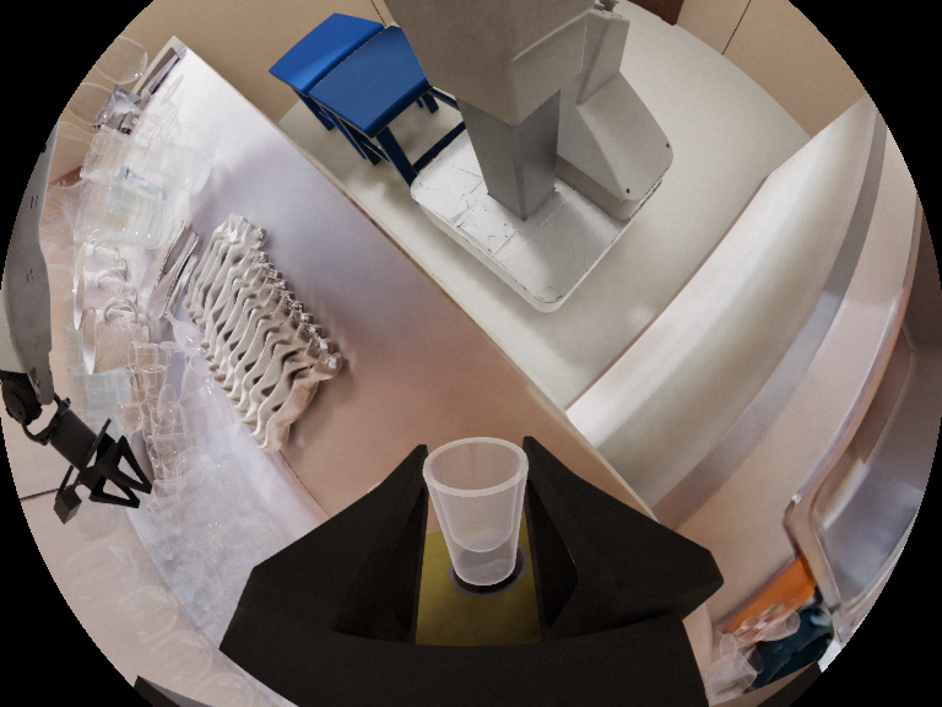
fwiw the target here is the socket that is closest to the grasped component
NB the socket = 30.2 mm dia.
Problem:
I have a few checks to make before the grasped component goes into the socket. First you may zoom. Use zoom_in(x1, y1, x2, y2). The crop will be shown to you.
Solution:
zoom_in(350, 430, 580, 660)
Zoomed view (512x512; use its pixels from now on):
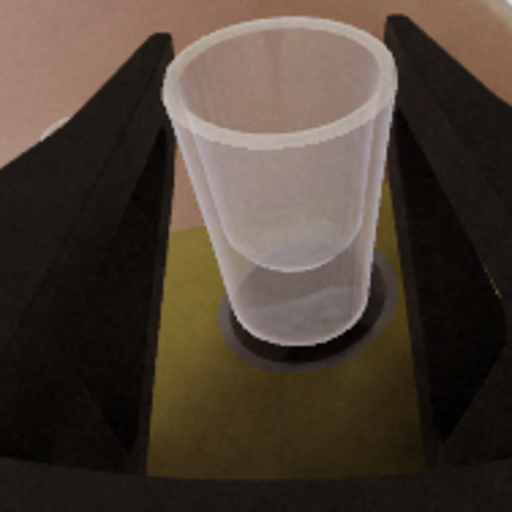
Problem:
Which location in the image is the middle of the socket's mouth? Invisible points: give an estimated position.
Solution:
[306, 299]
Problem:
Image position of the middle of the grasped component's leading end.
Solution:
[299, 297]
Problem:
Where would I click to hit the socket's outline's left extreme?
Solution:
[231, 327]
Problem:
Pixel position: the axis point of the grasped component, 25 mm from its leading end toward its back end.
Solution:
[290, 201]
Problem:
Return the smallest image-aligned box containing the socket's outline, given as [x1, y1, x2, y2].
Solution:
[229, 243, 386, 363]
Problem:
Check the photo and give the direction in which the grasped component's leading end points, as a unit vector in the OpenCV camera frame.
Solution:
[0.08, 0.97, 0.23]
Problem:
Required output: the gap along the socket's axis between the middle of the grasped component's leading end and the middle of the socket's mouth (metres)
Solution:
0.0057
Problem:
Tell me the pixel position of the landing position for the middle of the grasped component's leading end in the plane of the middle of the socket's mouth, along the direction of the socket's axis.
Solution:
[307, 314]
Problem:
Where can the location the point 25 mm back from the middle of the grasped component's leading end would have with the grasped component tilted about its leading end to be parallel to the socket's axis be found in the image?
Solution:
[260, 207]
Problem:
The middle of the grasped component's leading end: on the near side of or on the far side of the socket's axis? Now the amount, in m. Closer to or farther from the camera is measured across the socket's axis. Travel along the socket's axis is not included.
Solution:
0.0035 m to the near side
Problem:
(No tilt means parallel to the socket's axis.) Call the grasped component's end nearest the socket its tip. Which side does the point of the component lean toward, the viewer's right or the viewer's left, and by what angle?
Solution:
The viewer's left, 11°
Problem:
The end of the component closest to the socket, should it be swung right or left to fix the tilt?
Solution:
It should be swung right.
